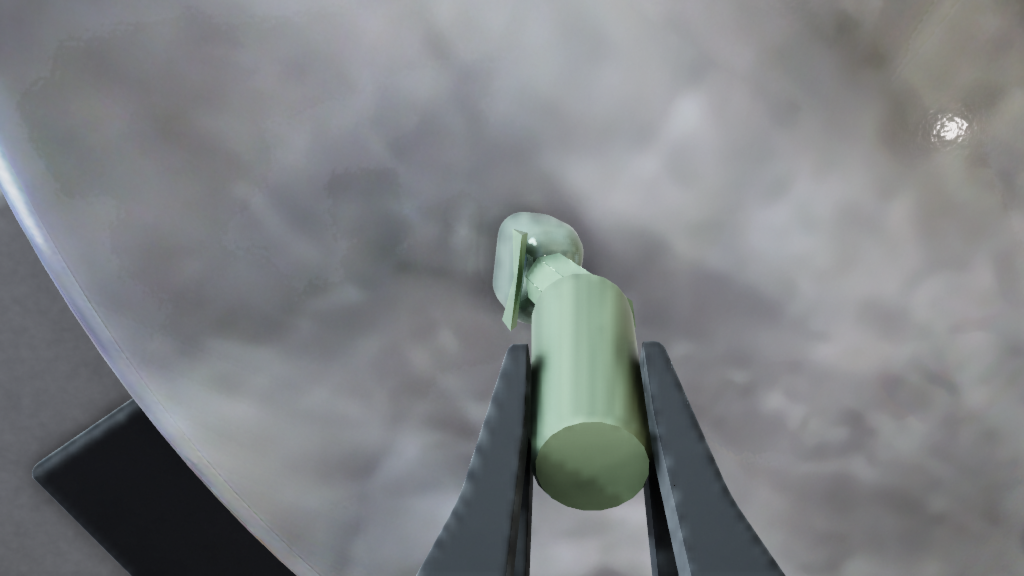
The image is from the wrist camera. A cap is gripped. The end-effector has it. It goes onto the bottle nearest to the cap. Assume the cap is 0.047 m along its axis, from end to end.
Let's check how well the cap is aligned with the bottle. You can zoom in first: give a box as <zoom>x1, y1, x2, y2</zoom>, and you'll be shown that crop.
<zoom>500, 170, 860, 530</zoom>
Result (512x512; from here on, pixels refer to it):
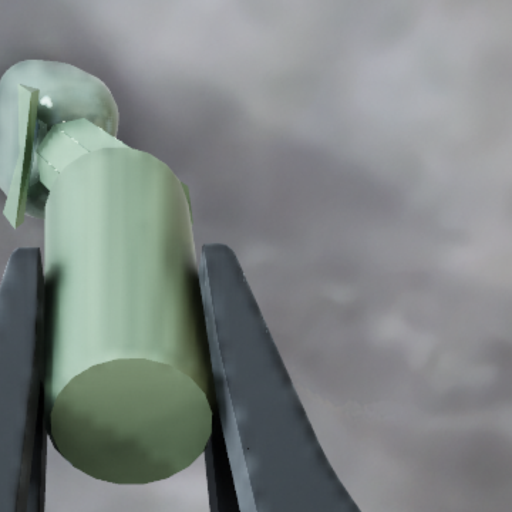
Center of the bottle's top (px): [145, 216]
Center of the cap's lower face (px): [116, 209]
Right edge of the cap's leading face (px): [187, 214]
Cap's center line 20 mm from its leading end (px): [121, 284]
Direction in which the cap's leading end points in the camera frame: [0.05, -0.45, 0.89]
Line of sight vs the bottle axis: 24°
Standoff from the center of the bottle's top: 0.0075 m
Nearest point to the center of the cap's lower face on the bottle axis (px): [161, 229]
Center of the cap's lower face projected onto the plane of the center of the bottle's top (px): [101, 197]
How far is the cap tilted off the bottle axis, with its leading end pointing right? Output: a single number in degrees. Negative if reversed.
14
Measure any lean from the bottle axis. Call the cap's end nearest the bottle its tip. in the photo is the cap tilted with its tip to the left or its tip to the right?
right
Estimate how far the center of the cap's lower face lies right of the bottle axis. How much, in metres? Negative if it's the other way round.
-0.0071
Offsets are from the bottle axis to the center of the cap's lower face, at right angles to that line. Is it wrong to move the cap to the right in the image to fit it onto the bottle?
No
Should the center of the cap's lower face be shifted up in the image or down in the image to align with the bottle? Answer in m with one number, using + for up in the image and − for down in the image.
-0.0034
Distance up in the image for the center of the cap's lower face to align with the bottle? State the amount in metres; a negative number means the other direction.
-0.0034
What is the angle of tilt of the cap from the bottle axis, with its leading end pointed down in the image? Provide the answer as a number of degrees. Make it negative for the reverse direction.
-14
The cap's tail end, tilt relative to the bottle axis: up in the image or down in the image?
Down
